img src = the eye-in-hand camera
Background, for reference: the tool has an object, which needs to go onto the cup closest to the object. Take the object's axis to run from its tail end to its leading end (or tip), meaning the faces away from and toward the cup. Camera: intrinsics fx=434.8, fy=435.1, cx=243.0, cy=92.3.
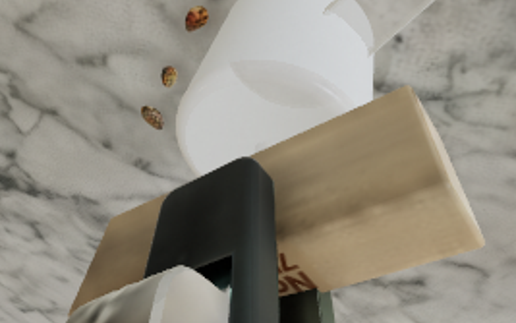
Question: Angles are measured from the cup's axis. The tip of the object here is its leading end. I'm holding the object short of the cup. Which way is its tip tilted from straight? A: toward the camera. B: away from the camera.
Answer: B
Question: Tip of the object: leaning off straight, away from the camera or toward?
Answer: Away
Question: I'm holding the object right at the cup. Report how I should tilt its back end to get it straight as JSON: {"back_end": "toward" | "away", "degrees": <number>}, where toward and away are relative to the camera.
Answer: {"back_end": "away", "degrees": 4}
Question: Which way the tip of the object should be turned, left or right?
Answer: It should be turned to the right.
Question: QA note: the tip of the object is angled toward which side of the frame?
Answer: Left
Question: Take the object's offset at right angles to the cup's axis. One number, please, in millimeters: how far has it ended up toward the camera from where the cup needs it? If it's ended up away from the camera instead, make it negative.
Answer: -3.1 mm
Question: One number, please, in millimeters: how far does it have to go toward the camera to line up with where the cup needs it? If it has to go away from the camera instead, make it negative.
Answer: +3.1 mm
